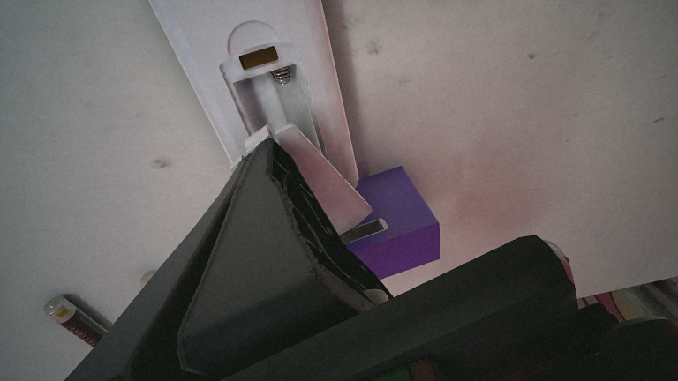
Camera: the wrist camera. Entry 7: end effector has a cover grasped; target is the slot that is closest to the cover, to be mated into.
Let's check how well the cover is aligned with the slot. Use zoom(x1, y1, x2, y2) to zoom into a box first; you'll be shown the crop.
zoom(200, 0, 490, 290)
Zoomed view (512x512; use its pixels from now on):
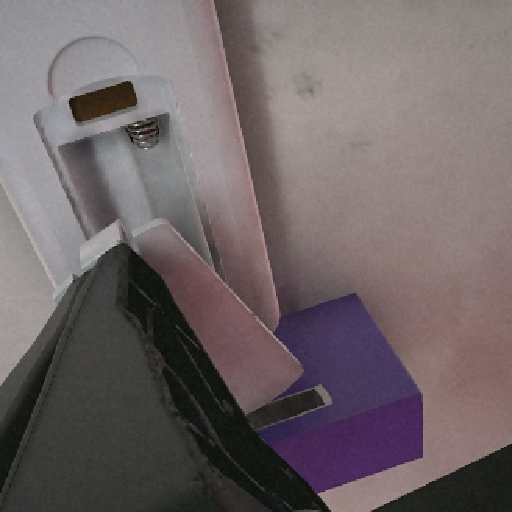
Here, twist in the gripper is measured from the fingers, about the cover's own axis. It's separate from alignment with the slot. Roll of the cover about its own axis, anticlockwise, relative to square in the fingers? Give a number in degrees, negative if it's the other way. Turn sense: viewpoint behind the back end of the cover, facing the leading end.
3
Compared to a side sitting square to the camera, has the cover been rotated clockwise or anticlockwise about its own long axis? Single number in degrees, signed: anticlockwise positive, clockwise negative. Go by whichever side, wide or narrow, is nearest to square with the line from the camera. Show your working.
Across its leading end, its midline runs from (234, 418) to (296, 380)
Square to the camera, that would run from (240, 427) to (290, 371)
So it's rolled about 21° clockwise
Answer: -21
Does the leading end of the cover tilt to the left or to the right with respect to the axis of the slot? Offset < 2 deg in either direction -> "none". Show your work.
Leading end at (265, 399)
50 mm back along its center line: (143, 290)
If it were straight, that would be at (222, 233)
The difference has a component of 90.0 px to the left
At about 5.26 px/mm, that's 90.0 / 5.26 = 17.1 mm
Its back end leans asin(17.1 / 50) = 20° that way, so its leading end points to the right
Answer: Right
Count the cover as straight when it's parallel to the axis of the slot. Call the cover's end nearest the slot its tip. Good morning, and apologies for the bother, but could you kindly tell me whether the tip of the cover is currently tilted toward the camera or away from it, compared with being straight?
Away
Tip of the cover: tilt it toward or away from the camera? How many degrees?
Toward, 8°
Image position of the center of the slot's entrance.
(267, 414)
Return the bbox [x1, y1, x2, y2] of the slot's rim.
[210, 387, 325, 442]
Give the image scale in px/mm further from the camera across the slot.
3.1
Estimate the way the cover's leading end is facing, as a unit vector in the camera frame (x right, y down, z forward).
[0.48, 0.48, 0.73]
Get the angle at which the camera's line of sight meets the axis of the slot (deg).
40 deg
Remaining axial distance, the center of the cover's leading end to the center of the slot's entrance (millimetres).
5.1 mm
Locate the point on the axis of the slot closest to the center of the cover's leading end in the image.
(264, 401)
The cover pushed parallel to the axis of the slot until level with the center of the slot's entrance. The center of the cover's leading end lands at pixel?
(268, 412)
